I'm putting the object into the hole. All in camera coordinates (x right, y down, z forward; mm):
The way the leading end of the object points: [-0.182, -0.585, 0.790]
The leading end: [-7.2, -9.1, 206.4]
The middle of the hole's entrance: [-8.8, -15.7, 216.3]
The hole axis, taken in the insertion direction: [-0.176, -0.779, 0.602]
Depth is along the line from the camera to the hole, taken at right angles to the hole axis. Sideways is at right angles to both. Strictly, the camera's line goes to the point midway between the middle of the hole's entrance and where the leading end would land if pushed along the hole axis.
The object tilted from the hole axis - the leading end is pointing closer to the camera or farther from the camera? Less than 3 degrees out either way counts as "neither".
Farther

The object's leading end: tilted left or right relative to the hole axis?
Left

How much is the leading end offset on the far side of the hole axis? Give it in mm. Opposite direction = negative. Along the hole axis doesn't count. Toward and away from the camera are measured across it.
-3.9
